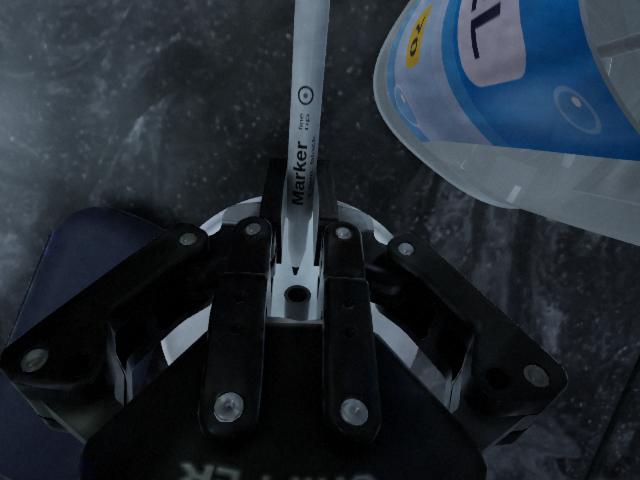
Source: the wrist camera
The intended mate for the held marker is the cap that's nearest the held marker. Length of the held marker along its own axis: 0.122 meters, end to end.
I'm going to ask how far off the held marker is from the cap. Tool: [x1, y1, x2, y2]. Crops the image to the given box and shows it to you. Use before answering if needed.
[240, 220, 350, 330]
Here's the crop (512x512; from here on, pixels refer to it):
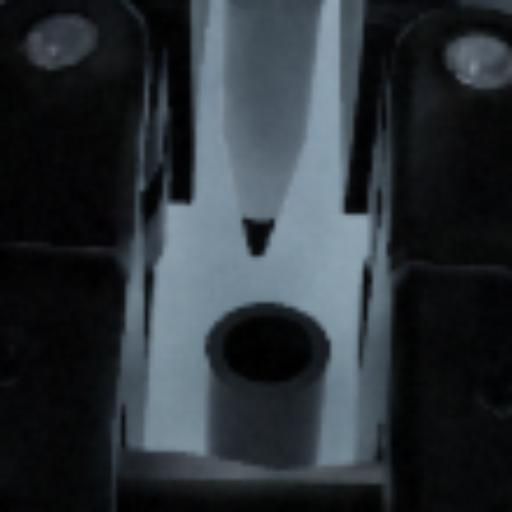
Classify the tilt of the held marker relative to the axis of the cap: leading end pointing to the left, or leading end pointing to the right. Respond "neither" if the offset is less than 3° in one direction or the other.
neither
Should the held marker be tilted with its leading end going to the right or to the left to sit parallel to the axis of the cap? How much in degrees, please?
1° right
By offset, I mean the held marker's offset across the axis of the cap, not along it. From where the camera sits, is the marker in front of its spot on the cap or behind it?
behind
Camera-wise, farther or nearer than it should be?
Farther
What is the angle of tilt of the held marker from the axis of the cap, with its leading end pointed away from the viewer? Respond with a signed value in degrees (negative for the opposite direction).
0
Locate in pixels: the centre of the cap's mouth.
[268, 348]
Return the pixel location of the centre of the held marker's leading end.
[256, 255]
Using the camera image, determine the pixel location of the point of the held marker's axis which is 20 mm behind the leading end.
[266, 104]
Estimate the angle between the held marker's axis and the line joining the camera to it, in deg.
44
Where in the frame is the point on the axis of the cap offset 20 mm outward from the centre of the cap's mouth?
[275, 209]
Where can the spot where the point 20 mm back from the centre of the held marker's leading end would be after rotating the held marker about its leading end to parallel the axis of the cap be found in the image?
[263, 104]
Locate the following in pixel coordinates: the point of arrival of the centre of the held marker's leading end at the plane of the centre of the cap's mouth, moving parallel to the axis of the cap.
[253, 336]
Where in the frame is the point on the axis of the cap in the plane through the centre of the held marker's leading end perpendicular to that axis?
[272, 267]
